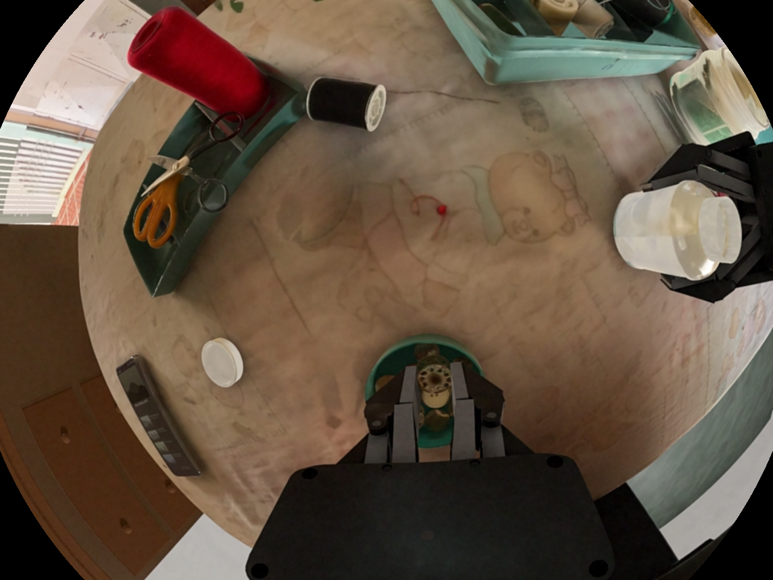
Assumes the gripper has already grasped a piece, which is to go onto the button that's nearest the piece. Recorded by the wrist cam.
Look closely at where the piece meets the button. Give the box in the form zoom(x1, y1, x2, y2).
zoom(390, 320, 490, 420)
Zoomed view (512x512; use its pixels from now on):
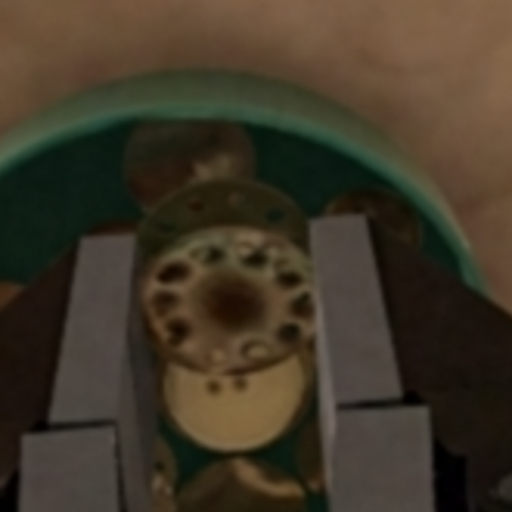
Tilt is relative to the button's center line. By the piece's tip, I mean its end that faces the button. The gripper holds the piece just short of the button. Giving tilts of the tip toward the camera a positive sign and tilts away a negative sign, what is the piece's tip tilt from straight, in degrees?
+12°
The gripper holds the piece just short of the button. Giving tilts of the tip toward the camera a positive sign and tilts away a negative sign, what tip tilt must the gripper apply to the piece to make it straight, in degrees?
-12°
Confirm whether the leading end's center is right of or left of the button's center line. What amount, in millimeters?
4.4 mm right
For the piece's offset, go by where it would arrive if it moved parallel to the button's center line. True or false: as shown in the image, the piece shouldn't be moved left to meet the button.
False
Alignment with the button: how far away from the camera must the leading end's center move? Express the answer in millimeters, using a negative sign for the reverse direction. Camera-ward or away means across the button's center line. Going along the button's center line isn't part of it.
0.5
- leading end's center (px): [224, 251]
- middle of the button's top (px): [189, 168]
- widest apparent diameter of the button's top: 132 px
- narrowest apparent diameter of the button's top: 123 px
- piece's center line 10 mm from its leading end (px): [226, 302]
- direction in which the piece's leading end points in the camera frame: [0.12, -0.33, 0.94]
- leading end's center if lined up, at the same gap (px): [186, 255]
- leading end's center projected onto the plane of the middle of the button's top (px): [222, 164]
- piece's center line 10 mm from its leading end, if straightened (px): [225, 286]
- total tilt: 12 degrees
